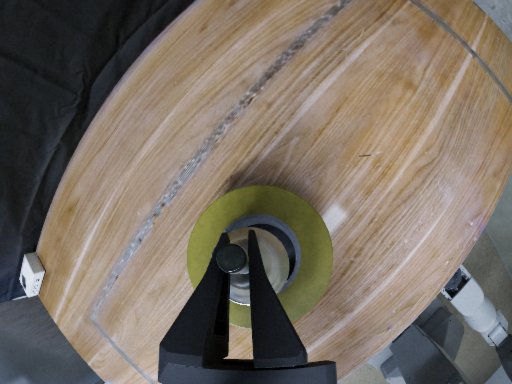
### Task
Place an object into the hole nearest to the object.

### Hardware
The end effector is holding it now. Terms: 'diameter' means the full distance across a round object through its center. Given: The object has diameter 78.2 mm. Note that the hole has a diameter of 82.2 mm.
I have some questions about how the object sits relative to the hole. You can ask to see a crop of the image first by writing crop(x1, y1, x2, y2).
crop(140, 160, 310, 330)
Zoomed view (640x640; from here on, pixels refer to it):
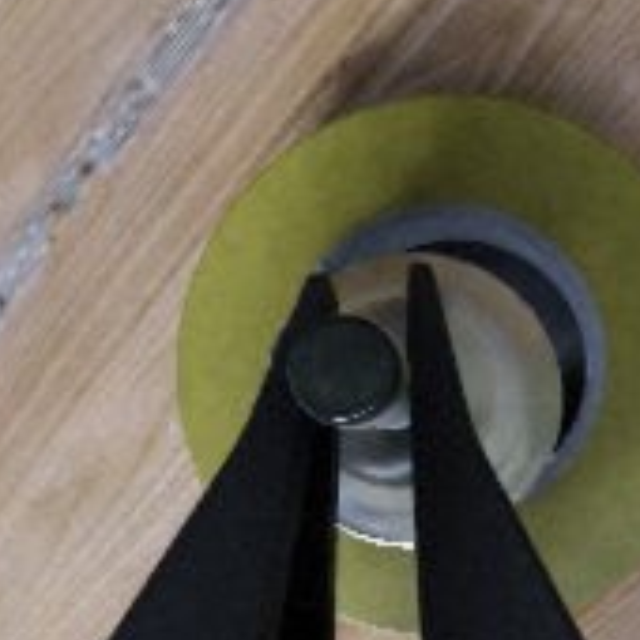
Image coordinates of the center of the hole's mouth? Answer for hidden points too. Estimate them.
[440, 361]
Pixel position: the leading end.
[411, 399]
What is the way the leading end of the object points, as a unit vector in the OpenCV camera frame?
[0.04, 0.34, 0.94]
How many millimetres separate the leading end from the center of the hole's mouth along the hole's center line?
Can't tell exactly from nearly end-on: probably 0 to 17 mm. A side view would help.
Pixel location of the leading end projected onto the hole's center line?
[433, 357]
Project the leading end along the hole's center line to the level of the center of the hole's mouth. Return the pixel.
[419, 400]
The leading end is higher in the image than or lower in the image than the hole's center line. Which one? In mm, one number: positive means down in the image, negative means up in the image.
11.0
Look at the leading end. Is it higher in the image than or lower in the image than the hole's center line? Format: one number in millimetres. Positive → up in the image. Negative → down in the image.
-11.0
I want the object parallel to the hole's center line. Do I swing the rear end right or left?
Left
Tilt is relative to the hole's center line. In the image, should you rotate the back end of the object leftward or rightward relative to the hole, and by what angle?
Leftward, 5°
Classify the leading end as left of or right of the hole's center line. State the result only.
Left
